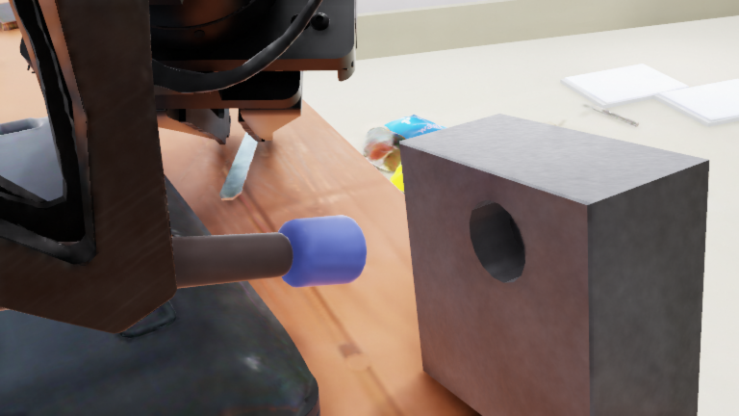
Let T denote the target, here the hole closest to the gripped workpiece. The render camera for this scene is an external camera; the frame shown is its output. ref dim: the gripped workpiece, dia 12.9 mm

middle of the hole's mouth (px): [496, 241]
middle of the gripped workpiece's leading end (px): [353, 248]
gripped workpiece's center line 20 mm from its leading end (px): [258, 256]
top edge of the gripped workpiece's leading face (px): [348, 217]
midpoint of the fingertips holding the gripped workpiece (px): [119, 273]
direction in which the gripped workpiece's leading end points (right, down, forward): [0.82, -0.03, 0.57]
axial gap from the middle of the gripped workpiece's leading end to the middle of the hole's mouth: 28.9 mm
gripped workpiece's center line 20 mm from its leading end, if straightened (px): [257, 281]
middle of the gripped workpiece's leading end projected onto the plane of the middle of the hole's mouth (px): [473, 207]

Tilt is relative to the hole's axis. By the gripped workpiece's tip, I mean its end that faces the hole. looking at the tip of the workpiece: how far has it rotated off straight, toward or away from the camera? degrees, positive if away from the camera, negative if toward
+10.8°

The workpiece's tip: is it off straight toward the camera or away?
Away, by 10.8°.

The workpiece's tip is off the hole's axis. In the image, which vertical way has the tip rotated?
Down

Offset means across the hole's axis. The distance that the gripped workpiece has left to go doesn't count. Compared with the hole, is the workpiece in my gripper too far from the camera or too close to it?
It's too far from the camera.
